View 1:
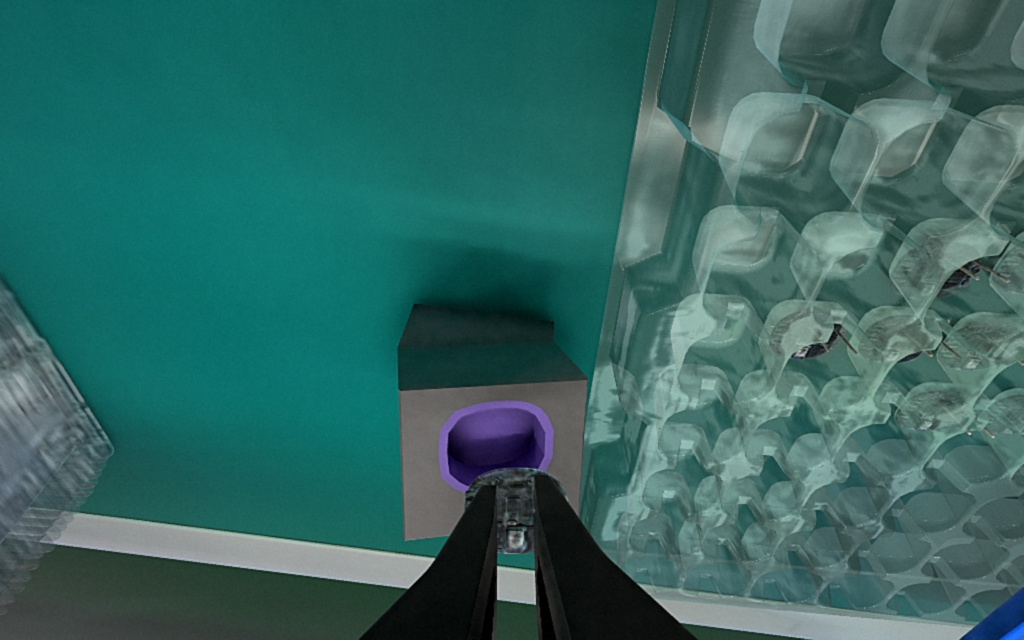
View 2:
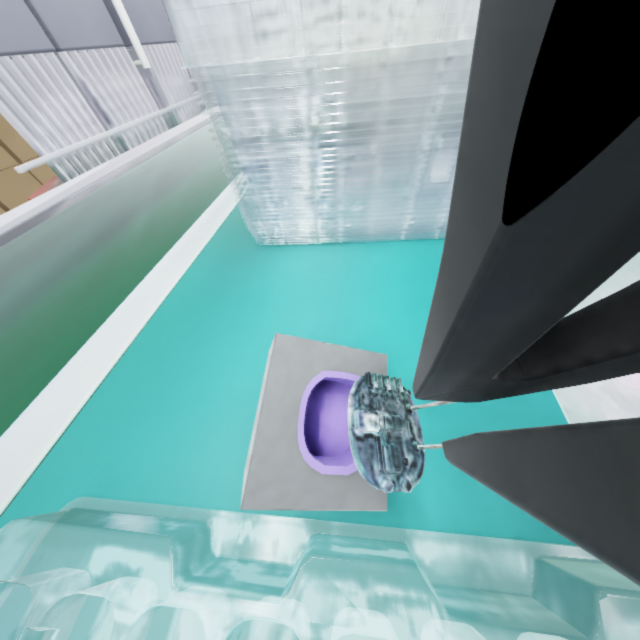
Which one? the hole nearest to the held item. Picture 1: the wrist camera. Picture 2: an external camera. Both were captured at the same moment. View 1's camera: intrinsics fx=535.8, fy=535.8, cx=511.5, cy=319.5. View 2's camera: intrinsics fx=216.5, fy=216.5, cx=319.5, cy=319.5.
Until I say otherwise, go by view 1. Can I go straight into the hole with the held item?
Not yet. Tilt the held item's back end 9° right and 12° to the far side, pivoting on its leading end. Then push it straight in.

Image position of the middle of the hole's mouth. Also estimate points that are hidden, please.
(496, 448)

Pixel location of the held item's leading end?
(515, 510)

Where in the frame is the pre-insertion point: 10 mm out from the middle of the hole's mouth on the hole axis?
(503, 467)

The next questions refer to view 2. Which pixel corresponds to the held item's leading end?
(385, 425)

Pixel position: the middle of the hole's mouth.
(338, 418)

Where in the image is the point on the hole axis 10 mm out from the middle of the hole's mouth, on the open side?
(350, 421)

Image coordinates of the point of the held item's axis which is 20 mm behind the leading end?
(466, 412)

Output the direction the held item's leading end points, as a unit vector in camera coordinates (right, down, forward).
[-0.43, 0.48, 0.76]

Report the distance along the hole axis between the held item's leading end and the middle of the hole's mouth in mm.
29 mm

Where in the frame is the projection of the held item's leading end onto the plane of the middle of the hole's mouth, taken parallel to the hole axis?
(339, 415)

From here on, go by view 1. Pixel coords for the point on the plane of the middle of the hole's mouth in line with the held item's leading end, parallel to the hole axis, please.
(493, 448)

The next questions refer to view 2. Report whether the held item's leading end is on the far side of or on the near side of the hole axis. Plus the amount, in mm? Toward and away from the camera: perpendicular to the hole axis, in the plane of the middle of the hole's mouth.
0 mm

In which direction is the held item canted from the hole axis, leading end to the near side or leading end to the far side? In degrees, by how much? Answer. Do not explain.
Near side, 7°

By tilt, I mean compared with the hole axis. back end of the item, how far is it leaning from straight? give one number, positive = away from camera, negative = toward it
+7°
